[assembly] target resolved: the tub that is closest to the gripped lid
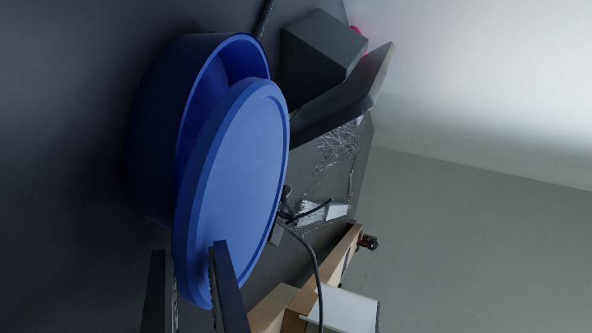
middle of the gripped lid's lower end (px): (235, 189)
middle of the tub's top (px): (233, 139)
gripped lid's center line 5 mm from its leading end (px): (245, 191)
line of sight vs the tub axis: 66 degrees
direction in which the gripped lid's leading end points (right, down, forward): [-0.93, -0.22, 0.28]
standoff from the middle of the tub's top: 5.7 mm
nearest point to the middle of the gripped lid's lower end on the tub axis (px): (244, 142)
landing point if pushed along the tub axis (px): (223, 186)
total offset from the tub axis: 21.1 mm
